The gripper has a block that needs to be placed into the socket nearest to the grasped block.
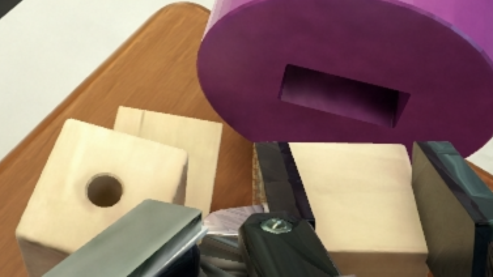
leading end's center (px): [334, 162]
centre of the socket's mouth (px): [341, 96]
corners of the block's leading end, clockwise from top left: [272, 140], [405, 142], [393, 183], [267, 181]
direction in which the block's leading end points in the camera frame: [0.03, -0.66, 0.75]
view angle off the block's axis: 50.8°
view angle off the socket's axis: 53.5°
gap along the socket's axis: 25 mm
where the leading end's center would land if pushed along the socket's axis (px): [348, 78]
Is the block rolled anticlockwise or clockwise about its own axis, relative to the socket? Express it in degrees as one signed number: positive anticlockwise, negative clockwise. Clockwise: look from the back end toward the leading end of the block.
+3.9
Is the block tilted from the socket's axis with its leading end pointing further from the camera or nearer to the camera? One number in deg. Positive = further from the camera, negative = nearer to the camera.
+9.1
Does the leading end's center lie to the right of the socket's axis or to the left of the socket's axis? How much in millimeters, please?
1 mm right
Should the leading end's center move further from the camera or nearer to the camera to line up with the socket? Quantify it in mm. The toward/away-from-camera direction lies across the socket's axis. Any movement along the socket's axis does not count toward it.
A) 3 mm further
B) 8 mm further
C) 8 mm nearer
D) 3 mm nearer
B
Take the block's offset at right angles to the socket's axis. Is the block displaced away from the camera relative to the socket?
No
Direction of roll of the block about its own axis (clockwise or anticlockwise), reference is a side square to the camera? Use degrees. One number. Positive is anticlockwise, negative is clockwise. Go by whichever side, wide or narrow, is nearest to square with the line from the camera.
-14.3
